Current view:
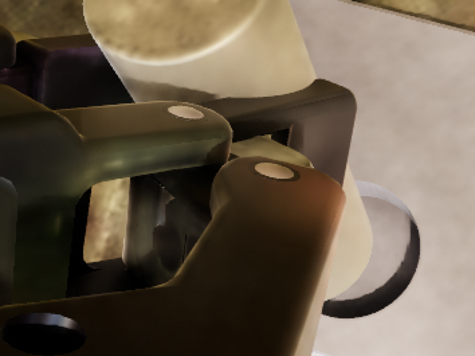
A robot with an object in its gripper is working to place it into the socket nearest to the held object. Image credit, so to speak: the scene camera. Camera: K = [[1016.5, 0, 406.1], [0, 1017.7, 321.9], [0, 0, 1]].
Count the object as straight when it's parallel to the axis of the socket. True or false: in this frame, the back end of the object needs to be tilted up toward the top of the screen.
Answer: False
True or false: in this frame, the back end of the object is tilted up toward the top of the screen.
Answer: True
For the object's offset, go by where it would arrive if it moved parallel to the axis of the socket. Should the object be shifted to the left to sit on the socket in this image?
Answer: No
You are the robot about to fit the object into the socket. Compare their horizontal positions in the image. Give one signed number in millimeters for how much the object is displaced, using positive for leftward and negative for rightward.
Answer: +7.7 mm
